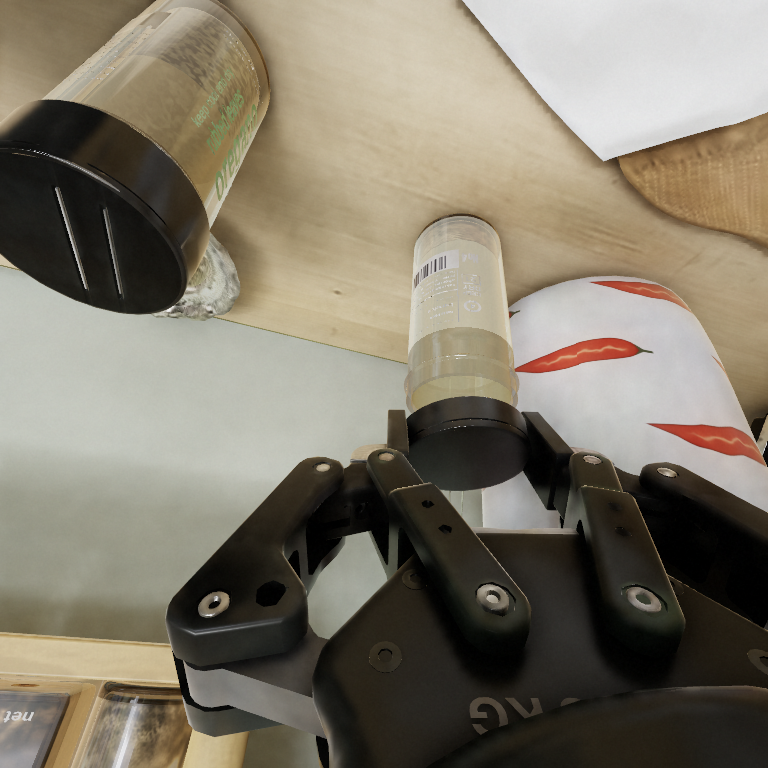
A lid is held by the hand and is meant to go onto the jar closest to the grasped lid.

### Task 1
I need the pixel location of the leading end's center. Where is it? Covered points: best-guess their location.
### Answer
[461, 434]
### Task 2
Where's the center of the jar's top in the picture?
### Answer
[460, 403]
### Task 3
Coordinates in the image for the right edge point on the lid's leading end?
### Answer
[525, 429]
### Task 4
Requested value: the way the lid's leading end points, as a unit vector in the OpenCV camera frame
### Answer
[0.01, -0.76, 0.65]
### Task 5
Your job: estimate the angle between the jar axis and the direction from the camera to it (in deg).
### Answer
60°
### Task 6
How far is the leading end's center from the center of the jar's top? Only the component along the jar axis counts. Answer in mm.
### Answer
12.5 mm
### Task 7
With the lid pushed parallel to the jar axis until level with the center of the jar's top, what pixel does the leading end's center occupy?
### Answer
[460, 407]
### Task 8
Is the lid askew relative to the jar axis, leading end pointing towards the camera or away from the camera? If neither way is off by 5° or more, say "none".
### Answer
away
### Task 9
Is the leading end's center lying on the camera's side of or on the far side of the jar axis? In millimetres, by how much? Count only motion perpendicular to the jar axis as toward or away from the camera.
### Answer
far side, 3.4 mm
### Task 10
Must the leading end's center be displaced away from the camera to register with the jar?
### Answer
no
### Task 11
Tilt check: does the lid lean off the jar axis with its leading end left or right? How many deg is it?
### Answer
left, 5°
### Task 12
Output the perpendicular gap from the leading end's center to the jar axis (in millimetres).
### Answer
3.4 mm
